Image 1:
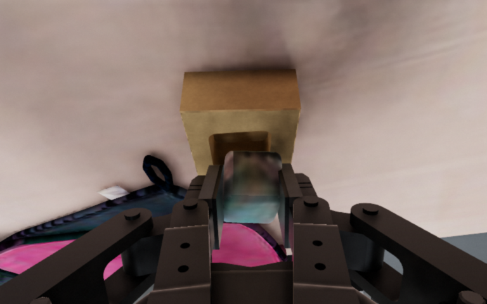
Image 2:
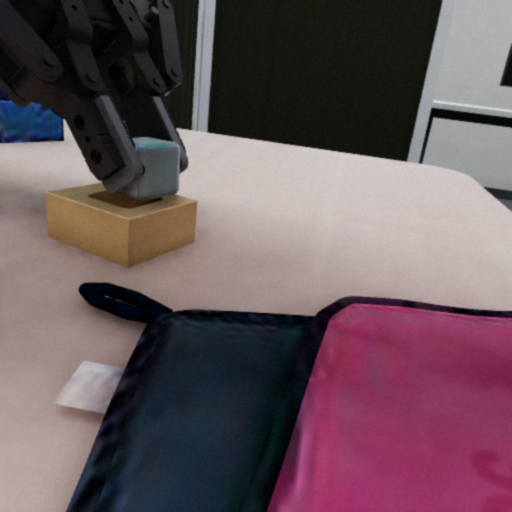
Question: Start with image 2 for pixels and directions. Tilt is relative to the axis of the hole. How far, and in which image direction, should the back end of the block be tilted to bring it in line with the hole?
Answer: 2.3° to the right
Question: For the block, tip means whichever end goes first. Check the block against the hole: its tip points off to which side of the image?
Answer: Right
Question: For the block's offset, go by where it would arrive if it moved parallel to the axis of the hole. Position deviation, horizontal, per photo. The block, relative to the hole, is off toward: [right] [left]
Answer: Right
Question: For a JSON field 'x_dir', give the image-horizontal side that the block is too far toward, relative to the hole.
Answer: right
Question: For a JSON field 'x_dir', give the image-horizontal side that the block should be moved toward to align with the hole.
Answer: left
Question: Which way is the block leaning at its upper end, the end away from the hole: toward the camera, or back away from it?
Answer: Back away from it
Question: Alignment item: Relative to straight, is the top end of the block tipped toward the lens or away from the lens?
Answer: The top end is tipped 1.9° away from the lens.
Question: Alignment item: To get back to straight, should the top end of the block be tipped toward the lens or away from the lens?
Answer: The top end should be tipped 1.9° toward the lens.
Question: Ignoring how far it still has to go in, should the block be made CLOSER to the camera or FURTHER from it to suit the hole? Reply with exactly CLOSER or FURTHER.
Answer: FURTHER
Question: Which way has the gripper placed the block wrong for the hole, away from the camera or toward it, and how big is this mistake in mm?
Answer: Toward the camera, 2.2 mm.
